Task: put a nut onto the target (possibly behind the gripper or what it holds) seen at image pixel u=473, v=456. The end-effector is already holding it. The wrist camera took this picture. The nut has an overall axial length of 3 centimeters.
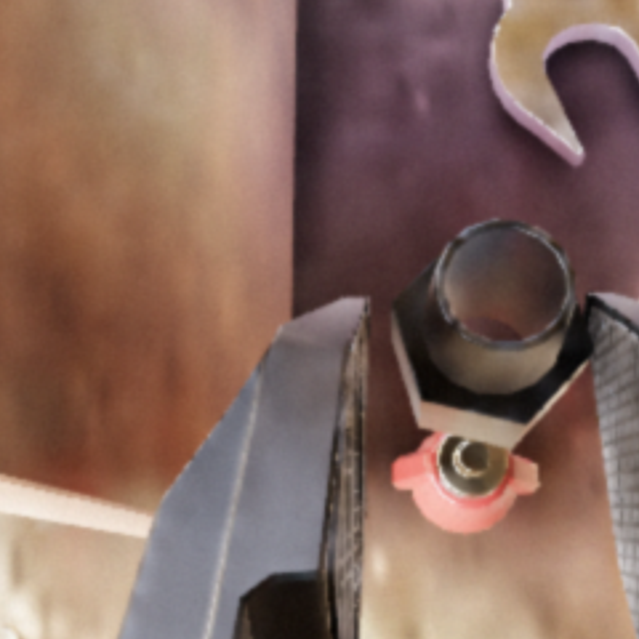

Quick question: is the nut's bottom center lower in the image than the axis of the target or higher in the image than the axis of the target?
higher
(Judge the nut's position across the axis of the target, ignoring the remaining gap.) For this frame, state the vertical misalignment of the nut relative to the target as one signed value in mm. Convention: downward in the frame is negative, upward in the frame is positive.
+10.4 mm
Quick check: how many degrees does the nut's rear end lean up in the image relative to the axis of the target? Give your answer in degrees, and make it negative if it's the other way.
-0.1
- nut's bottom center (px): [481, 361]
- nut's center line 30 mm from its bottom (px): [505, 282]
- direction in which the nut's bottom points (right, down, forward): [0.00, 0.32, 0.95]
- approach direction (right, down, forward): [-0.01, 0.32, 0.95]
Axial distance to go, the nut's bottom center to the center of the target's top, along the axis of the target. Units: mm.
Unclear from nearly end-on: probably 7 to 21 mm. A look from the side would settle it.
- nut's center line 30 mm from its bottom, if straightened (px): [507, 282]
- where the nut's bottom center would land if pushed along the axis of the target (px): [473, 387]
